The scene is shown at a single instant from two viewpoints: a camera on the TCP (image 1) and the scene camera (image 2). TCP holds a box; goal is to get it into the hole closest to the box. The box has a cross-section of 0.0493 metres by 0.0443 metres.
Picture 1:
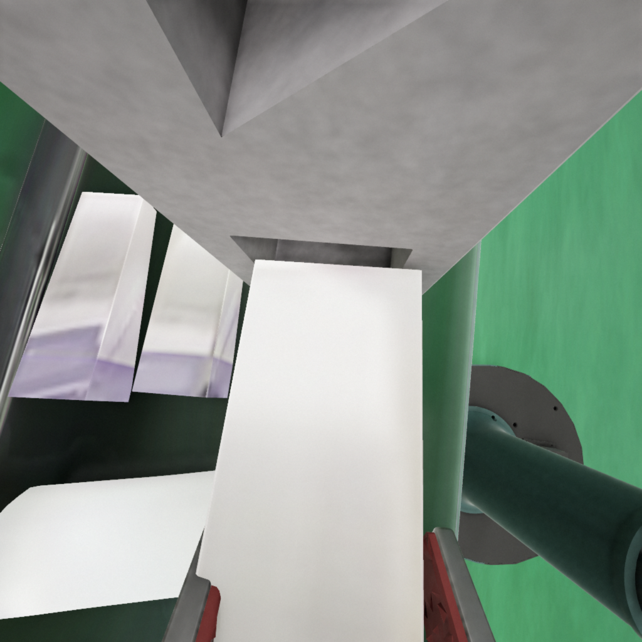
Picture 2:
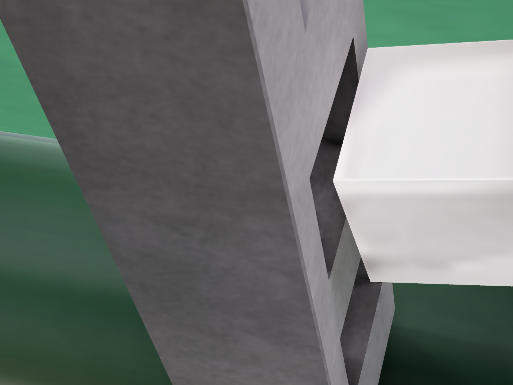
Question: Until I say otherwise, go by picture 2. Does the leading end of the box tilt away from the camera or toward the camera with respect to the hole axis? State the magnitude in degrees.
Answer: away, 6°
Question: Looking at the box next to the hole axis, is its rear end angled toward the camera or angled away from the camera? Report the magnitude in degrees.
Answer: toward, 6°
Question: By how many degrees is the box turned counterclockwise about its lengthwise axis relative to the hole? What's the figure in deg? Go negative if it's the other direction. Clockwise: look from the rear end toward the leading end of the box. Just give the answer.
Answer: -1
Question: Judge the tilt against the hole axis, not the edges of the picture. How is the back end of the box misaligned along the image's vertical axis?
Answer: Tilted up
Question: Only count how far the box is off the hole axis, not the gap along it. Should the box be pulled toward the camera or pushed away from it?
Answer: pulled
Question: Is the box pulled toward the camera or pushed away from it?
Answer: pushed
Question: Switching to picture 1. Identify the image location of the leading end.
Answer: (336, 294)
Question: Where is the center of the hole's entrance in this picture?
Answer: (324, 269)
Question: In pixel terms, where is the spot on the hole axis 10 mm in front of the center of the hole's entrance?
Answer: (320, 297)
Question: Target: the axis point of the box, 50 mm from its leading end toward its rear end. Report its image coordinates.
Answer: (323, 440)
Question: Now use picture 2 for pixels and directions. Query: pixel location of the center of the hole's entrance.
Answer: (340, 159)
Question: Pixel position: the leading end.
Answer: (369, 165)
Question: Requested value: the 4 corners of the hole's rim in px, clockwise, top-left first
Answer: (353, 36), (366, 144), (328, 280), (309, 178)
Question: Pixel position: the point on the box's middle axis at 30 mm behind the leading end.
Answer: (476, 163)
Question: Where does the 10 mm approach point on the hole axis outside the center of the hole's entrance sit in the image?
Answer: (376, 163)
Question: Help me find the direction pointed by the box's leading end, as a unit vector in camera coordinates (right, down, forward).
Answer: [-0.92, 0.00, 0.38]
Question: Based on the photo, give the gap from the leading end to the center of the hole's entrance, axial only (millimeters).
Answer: 6.5 mm
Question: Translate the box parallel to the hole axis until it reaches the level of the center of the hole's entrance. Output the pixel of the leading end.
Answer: (346, 162)
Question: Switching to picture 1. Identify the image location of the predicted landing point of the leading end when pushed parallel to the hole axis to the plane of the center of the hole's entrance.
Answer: (338, 277)
